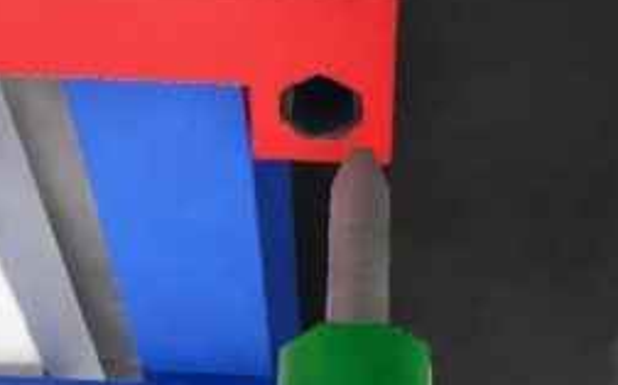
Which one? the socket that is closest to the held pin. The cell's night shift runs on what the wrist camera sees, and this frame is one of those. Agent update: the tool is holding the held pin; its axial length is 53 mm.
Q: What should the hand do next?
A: Swing the held pin's rear end 2 degrees left and 7 degrees towards the camera, pivoting on its leading end. Shift the held pin 5 mm left and 3 mm away from the camera. Then push it straight in.
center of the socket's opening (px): (320, 110)
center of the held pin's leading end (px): (360, 151)
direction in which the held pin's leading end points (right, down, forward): [0.01, -0.91, 0.41]
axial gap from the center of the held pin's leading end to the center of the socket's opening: 9 mm
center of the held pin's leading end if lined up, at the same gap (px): (315, 169)
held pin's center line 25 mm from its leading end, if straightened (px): (348, 344)
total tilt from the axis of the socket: 7 degrees
